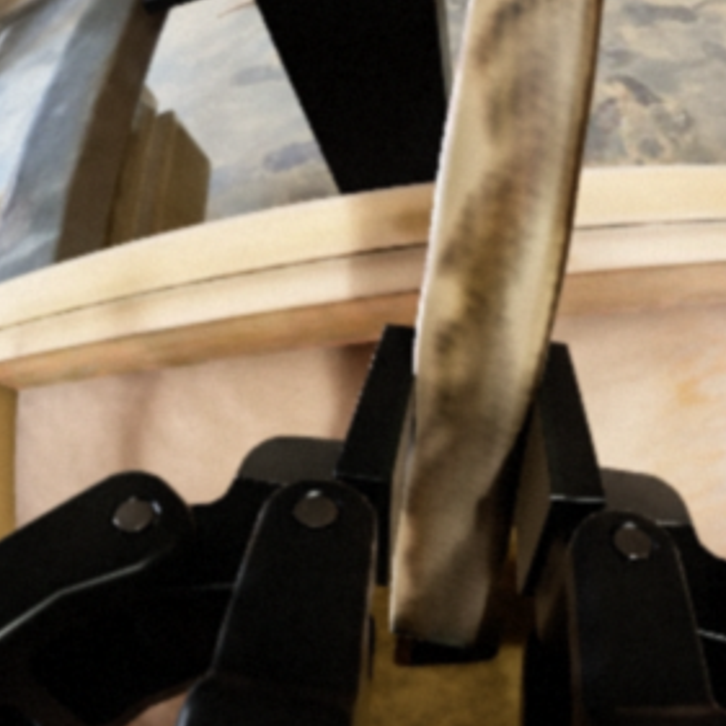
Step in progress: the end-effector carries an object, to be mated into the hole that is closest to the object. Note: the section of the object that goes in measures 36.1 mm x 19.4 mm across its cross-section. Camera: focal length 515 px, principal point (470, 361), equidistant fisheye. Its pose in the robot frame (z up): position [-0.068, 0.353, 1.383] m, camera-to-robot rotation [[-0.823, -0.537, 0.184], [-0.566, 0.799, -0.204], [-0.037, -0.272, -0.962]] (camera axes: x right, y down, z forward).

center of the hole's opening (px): (449, 601)
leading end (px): (447, 585)
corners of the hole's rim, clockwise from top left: (410, 554), (494, 546), (502, 660), (391, 666)
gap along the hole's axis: 3.2 mm
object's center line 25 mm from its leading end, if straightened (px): (429, 488)
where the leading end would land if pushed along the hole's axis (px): (449, 595)
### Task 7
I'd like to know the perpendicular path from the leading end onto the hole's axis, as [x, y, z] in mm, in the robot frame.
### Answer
[-0.5, 0.8, 1.5]
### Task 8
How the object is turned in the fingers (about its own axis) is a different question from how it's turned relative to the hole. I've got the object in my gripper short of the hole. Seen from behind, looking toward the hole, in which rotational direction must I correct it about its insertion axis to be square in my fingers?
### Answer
Counter-clockwise
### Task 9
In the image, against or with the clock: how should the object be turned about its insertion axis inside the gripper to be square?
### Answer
against the clock
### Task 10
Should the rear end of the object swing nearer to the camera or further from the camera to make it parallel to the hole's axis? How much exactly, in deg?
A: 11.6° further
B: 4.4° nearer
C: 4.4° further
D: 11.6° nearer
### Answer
C
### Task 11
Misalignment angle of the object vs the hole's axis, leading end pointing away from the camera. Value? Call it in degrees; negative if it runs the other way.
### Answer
4.4
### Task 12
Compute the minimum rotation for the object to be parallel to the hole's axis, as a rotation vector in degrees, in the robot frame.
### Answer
[-3, 8, 13]
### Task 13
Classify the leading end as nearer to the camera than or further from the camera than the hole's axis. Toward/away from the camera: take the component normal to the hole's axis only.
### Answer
further
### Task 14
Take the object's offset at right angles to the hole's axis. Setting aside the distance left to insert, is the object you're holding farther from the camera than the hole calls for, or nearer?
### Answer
Farther
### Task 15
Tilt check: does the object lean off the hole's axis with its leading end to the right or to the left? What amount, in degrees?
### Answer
14.8° left
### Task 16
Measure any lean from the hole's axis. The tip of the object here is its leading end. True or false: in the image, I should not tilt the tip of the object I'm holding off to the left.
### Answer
True
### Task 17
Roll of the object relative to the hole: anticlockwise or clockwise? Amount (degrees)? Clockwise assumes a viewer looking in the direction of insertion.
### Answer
6.0° clockwise
